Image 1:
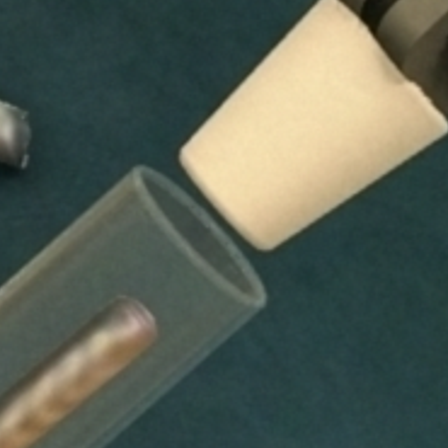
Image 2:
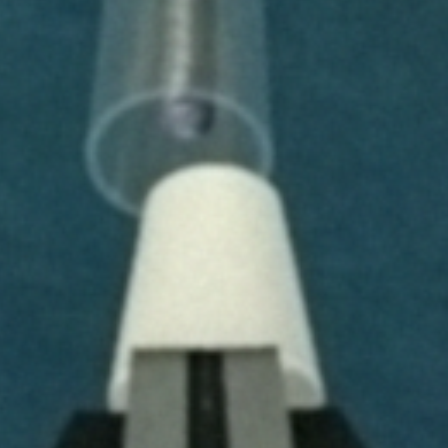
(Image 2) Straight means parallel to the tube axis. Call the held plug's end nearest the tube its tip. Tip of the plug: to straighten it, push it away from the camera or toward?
Away
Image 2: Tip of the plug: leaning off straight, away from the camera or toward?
Toward
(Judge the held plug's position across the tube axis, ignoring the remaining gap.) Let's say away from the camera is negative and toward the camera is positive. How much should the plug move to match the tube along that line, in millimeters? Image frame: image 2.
+4.2 mm
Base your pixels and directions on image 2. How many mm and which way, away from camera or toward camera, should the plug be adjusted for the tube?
4.2 mm toward the camera.
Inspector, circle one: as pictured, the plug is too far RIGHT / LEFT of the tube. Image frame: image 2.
Right
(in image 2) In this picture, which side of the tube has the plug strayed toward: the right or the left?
It has strayed toward the right.
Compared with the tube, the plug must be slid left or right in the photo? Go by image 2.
Left
